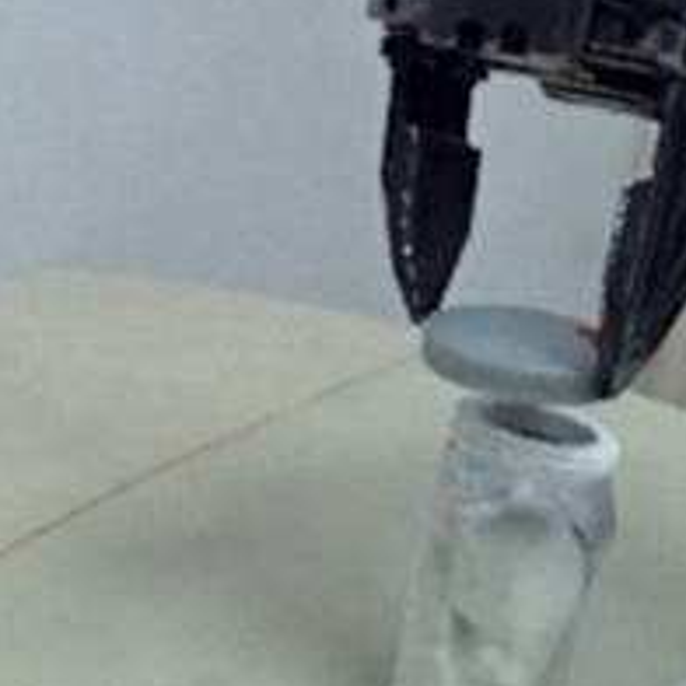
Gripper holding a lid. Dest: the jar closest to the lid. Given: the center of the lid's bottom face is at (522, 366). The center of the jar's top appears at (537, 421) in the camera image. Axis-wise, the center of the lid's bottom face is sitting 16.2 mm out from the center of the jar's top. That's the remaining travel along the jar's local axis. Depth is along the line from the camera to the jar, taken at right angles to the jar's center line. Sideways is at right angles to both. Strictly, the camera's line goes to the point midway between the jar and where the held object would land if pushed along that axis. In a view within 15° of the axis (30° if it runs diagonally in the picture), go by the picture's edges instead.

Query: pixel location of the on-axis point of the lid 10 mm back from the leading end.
(526, 330)

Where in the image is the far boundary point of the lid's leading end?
(528, 335)

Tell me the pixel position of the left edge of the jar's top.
(454, 401)

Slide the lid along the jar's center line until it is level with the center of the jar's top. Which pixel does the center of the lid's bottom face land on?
(511, 424)

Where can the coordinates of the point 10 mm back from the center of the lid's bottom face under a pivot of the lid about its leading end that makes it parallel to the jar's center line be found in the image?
(529, 329)

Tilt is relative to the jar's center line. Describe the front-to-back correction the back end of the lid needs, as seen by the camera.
Leaning away from the camera

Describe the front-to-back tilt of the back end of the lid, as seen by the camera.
Leaning toward the camera

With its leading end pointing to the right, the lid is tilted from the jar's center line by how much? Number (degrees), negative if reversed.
4.3

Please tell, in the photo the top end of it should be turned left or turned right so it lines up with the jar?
right

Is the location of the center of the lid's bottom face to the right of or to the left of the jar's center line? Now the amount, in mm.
left, 6.1 mm

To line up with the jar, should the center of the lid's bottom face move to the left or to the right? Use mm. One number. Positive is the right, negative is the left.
6.1

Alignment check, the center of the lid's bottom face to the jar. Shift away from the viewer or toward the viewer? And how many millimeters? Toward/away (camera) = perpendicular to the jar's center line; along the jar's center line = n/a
Unclear from this view: somewhere between 1.0 mm away and 16.0 mm away. I'd look again from closer, or from another side.
